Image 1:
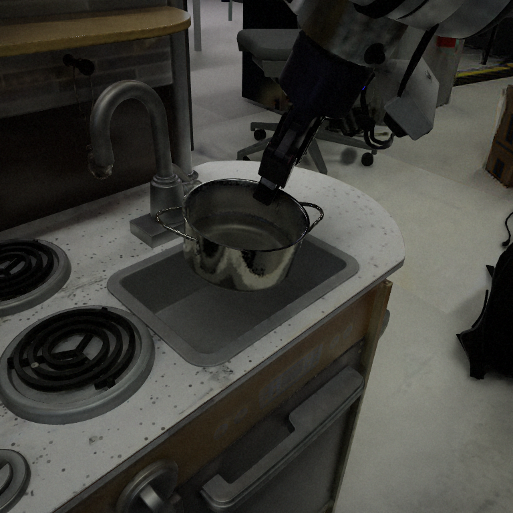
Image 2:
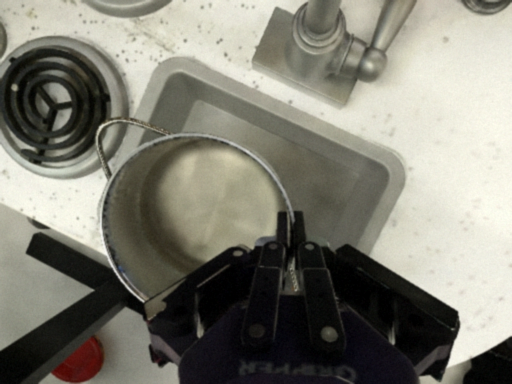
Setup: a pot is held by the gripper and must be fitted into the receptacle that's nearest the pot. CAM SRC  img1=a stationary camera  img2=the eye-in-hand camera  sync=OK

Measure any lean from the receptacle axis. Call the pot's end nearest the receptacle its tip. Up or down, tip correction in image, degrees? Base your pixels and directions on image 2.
Down 8°

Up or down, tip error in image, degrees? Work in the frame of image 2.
Up 8°

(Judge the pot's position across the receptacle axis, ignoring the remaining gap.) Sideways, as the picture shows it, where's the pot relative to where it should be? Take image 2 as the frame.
Too far left

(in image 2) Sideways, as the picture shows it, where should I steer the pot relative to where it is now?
Further right

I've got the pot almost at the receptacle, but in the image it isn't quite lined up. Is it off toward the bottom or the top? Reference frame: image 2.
bottom

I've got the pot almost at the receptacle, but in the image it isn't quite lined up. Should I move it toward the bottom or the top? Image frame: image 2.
top
